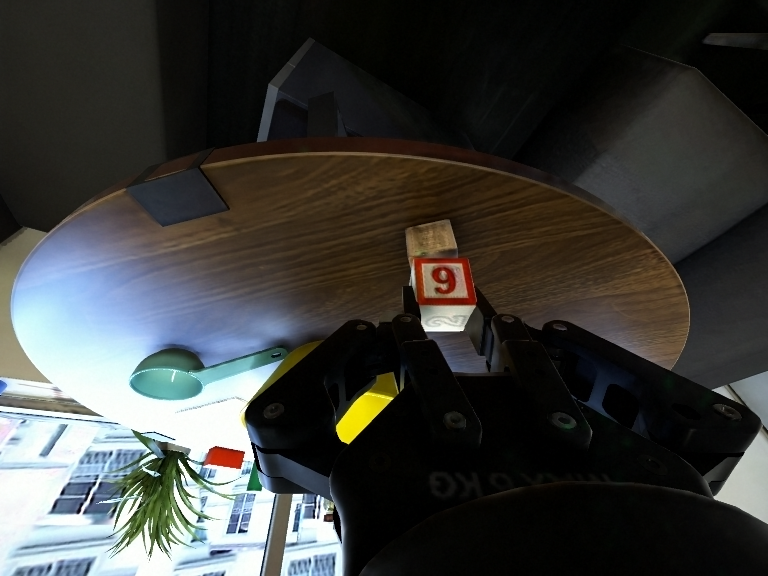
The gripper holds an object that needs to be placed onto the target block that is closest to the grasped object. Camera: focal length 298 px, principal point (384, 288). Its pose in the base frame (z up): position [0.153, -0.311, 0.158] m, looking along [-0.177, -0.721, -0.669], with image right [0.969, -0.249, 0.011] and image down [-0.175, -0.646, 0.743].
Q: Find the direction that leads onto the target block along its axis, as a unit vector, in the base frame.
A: [0.00, 0.00, -1.00]
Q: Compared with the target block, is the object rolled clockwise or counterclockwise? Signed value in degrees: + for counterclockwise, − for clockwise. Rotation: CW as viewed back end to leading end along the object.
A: -15.6
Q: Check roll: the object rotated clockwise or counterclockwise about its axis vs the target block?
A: Clockwise
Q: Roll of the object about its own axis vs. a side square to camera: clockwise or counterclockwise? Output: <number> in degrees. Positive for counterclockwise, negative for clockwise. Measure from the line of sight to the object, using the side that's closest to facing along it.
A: -13.0
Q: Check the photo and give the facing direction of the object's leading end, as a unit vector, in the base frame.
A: [0.05, 0.16, -0.99]
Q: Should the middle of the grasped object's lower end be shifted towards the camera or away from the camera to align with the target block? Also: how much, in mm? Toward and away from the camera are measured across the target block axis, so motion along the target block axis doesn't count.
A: Away, 4 mm
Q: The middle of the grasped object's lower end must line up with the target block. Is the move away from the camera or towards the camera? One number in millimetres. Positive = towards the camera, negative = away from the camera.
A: -4
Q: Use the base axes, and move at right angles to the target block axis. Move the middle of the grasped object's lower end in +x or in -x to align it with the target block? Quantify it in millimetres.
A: 0 mm
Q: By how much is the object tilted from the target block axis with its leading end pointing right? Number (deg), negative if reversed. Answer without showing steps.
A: +2.9
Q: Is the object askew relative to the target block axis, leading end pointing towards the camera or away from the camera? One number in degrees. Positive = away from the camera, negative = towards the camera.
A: -9.0
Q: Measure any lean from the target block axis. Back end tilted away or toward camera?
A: away
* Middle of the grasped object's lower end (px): (436, 273)
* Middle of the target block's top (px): (435, 270)
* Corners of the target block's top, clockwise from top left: (407, 257), (457, 247), (461, 281), (415, 289)
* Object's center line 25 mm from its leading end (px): (440, 312)
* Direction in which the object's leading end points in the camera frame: [0.00, -0.84, 0.54]
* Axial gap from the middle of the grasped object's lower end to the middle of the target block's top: 7 mm
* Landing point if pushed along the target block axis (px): (434, 265)
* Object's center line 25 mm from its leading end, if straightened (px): (442, 307)
